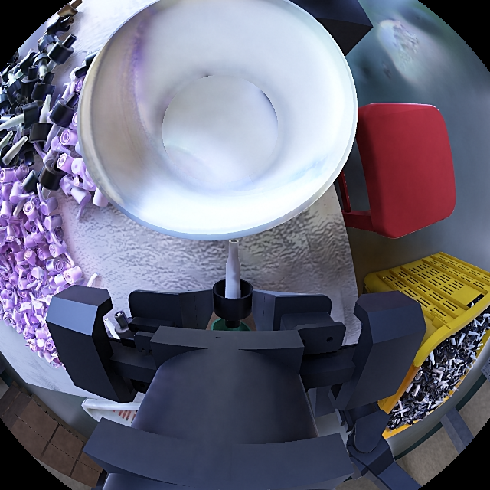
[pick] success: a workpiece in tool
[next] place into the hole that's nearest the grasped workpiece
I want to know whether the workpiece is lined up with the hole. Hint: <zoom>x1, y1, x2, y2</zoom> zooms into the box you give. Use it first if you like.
<zoom>170, 190, 360, 380</zoom>
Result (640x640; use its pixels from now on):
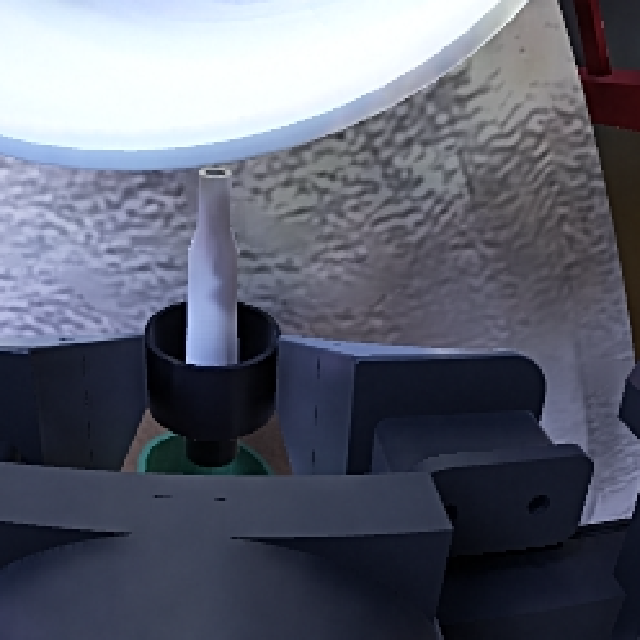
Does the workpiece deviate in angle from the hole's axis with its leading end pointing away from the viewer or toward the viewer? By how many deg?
3.3 degrees away
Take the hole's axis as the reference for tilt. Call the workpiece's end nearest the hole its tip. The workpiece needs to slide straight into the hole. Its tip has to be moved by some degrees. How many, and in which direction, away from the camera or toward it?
3.3 degrees, toward the camera.
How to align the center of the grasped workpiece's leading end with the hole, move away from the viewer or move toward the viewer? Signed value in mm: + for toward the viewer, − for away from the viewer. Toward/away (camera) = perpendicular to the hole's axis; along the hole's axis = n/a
2
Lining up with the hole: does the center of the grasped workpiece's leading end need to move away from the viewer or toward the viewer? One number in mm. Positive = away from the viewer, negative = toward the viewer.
-2
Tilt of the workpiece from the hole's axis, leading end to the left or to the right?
right
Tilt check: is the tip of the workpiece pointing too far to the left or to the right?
right
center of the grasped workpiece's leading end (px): [211, 449]
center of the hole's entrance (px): [208, 474]
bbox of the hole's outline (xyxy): [144, 433, 270, 520]
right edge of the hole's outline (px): [271, 491]
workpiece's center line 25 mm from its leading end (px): [212, 368]
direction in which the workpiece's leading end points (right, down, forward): [-0.04, 0.94, 0.33]
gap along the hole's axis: 7 mm
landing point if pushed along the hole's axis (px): [205, 469]
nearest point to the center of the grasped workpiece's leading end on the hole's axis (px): [214, 455]
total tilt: 12.0 degrees
